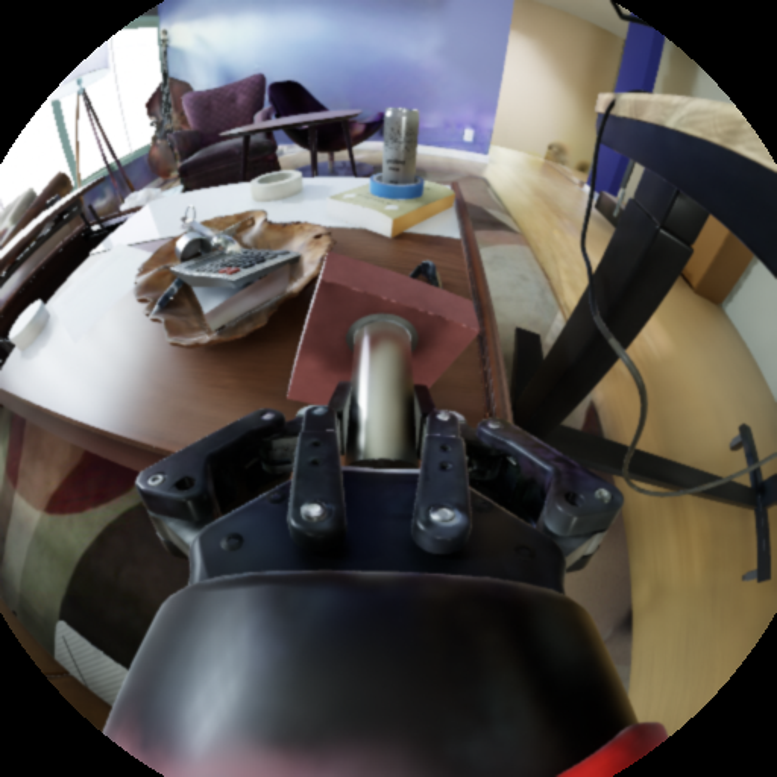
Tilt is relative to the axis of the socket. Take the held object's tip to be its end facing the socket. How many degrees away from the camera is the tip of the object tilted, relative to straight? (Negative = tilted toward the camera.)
2.4°
